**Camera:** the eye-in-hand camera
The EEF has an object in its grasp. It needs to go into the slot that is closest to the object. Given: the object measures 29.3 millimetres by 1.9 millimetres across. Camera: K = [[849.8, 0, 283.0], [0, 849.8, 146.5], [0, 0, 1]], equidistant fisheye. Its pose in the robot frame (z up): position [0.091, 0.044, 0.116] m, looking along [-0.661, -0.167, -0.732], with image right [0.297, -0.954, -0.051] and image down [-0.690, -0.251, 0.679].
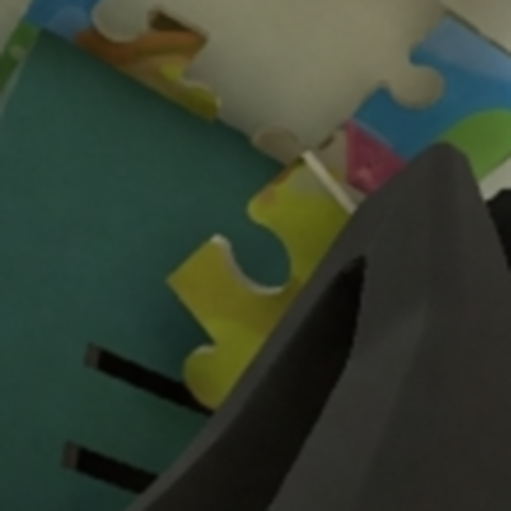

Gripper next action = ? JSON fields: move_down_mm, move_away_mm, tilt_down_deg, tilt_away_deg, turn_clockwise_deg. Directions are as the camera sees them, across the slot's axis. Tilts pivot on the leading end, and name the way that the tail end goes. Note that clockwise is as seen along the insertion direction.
{"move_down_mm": 0.5, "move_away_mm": -0.4, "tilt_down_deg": 0, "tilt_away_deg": -1, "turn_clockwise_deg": -34}

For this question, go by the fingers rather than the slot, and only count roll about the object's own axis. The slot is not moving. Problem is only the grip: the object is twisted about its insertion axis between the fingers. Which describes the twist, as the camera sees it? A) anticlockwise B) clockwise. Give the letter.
B

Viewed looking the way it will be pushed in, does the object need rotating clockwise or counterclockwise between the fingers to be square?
counterclockwise

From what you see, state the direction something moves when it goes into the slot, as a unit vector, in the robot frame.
[-0.94, 0.33, 0.00]

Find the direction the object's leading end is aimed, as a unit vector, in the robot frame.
[-0.94, 0.33, 0.01]

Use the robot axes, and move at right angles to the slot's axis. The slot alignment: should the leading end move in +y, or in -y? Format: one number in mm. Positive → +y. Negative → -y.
0

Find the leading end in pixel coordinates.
(197, 392)

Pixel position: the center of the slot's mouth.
(193, 399)

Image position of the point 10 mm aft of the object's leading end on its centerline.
(237, 363)

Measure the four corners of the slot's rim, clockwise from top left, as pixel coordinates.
(100, 348), (281, 424), (280, 444), (96, 369)

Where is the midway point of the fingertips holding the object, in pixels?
(444, 198)

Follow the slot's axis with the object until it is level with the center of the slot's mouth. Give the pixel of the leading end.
(193, 395)
